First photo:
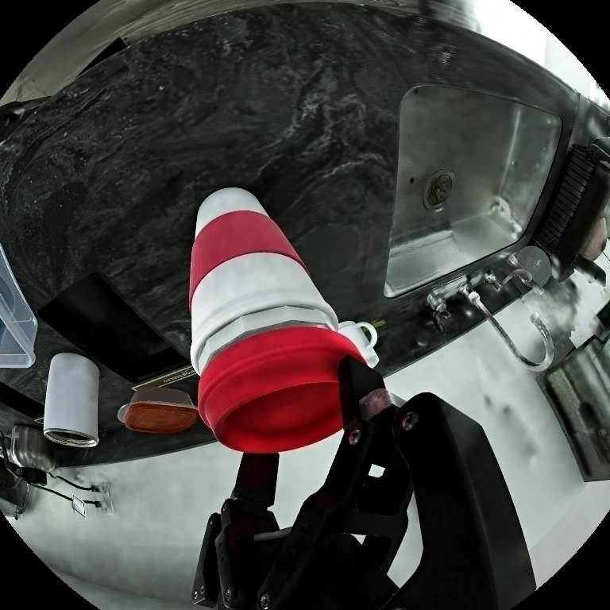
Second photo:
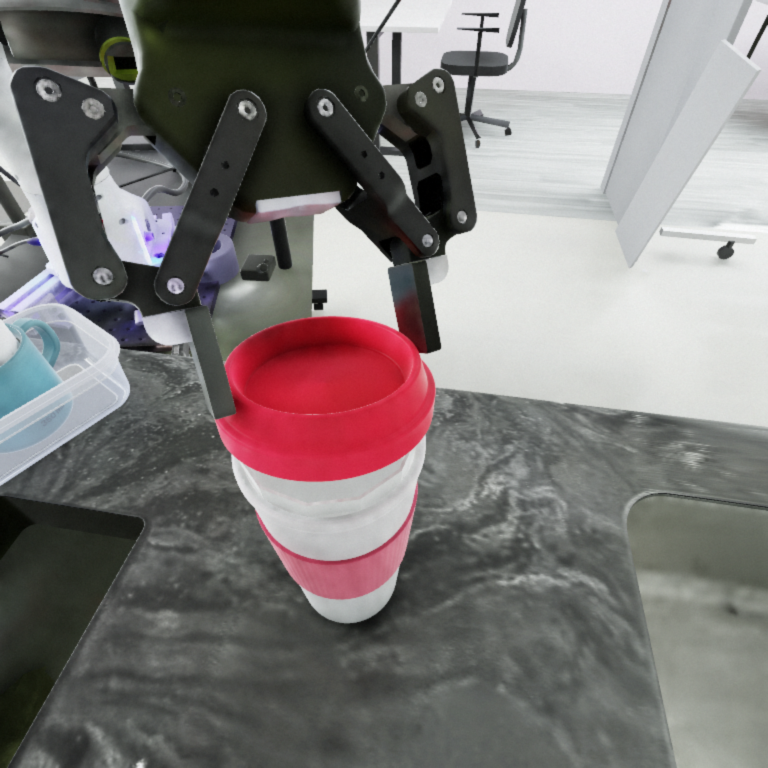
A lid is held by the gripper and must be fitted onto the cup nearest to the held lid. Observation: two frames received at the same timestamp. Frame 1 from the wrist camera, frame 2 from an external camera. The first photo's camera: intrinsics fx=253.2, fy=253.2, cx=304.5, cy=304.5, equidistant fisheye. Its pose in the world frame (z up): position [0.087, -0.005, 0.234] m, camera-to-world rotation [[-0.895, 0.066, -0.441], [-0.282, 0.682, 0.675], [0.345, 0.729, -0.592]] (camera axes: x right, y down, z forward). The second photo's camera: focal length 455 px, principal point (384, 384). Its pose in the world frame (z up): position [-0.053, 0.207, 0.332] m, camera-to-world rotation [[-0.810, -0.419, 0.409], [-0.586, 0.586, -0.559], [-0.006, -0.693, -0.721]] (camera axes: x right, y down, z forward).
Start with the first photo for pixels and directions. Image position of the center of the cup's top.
(272, 366)
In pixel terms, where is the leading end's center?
(283, 388)
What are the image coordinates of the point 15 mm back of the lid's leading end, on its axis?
(290, 411)
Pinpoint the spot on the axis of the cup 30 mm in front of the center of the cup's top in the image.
(289, 414)
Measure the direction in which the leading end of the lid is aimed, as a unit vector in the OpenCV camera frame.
[-0.28, -0.60, 0.74]
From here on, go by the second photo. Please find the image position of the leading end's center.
(327, 404)
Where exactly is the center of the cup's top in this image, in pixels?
(327, 424)
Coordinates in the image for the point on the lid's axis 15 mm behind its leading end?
(325, 374)
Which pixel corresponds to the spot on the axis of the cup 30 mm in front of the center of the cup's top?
(320, 378)
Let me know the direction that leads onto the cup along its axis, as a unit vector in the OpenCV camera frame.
[0.01, 0.69, 0.72]
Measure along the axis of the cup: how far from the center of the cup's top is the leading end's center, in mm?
15 mm
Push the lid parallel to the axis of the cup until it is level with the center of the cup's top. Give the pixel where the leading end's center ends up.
(330, 425)
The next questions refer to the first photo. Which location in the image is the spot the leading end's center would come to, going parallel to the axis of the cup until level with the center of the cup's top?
(275, 365)
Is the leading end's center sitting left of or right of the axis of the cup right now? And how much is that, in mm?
1 mm right
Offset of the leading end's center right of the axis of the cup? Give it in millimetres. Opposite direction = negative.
1
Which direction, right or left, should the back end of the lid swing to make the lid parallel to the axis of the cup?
Right
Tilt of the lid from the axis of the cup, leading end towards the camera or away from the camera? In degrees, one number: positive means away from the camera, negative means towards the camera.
11
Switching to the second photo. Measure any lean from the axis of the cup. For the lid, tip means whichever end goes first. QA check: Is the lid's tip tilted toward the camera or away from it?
The tip is tilted 11° toward the camera.
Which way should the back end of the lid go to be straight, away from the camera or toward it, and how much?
Toward the camera, 11 degrees.
